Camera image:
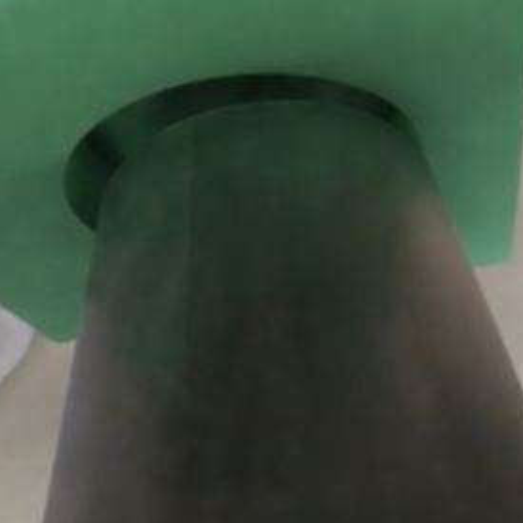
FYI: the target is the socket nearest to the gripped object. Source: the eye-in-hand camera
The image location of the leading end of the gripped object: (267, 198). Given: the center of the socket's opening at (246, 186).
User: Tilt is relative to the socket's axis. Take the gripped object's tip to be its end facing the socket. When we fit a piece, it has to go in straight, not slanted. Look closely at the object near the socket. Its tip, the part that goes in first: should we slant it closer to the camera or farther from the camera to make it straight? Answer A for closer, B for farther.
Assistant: A
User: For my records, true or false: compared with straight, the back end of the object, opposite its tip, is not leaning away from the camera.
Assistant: True
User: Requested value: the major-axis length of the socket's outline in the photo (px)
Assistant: 361 px
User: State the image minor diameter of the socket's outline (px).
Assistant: 186 px
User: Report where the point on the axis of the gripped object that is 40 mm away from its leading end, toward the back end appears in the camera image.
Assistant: (291, 423)
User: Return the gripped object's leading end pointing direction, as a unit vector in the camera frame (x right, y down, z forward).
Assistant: [-0.08, -0.73, 0.68]
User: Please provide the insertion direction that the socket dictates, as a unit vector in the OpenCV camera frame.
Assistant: [-0.09, -0.77, 0.63]
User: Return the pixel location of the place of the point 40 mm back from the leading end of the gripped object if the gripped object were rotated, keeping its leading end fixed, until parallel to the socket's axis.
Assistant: (293, 427)
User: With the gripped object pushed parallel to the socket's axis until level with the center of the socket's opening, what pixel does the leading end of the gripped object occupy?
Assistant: (266, 184)
